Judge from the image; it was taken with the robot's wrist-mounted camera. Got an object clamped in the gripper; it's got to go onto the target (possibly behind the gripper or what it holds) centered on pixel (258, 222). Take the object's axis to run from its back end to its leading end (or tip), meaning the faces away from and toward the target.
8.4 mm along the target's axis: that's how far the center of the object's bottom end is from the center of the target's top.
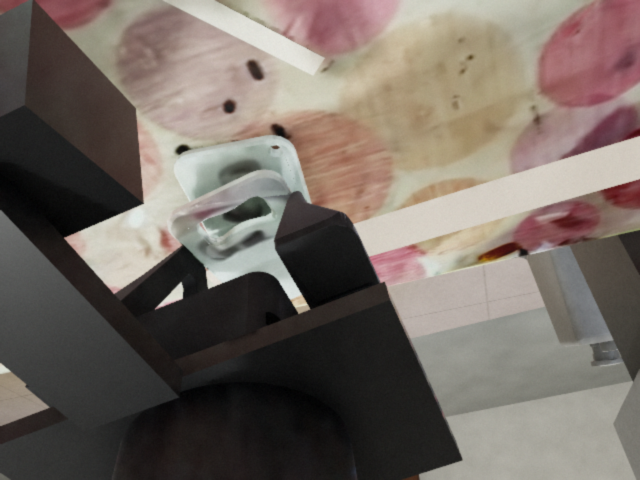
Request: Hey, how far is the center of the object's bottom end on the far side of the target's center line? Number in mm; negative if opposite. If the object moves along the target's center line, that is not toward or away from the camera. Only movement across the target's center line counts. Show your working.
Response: Leading end at x=261, y=246, target at x=258, y=222
Gap along the axis ≈ 8.4 mm
Pushed straight on, it lands at x=262, y=231
Its miss has a component of 8.7 px further from the camera
Scale that way ≈ 1.48 px/mm
Offset = 8.7 / 1.48 = 5.9 mm
Answer: 5.9

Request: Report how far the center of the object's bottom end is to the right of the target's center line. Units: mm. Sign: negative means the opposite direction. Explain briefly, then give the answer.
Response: Leading end at x=261, y=246, target at x=258, y=222
Gap along the axis ≈ 8.4 mm
Pushed straight on, it lands at x=262, y=231
Its miss has a component of 4.4 px to the right
Scale that way ≈ 2.28 px/mm
Offset = 4.4 / 2.28 = 1.9 mm
Answer: 1.9

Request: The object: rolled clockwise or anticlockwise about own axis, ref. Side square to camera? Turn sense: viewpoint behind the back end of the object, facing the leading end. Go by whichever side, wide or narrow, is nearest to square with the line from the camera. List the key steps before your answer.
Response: Across its leading end, its midline runs from x=212, y=269 to x=312, y=222
Square to the camera, that would run from x=206, y=260 to x=316, y=232
So it's rolled about 17° anticlockwise
Answer: anticlockwise

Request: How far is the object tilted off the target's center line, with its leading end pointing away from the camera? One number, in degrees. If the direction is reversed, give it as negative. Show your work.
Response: Leading end at x=261, y=246
10 mm back along its center line: x=266, y=263
If it were straight, that would be at x=261, y=264
The difference has a component of 0.3 px nearer to the camera
At about 1.42 px/mm, that's 0.3 / 1.42 = 0.2 mm
Its back end leans asin(0.2 / 10) = 1° that way, so its leading end points further from the camera
Answer: 1

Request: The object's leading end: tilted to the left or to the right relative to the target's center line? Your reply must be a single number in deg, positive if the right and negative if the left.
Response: -12

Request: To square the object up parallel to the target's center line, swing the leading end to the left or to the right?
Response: right

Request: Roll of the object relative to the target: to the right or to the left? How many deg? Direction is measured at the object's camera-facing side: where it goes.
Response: left, 9°
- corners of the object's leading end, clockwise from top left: x=156, y=215, x=272, y=159, x=342, y=269, x=254, y=309
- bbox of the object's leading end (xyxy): [156, 159, 342, 309]
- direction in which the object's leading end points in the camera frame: [-0.26, -0.74, 0.62]
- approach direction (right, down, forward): [-0.06, -0.77, 0.63]
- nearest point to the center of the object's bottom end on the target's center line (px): x=257, y=237
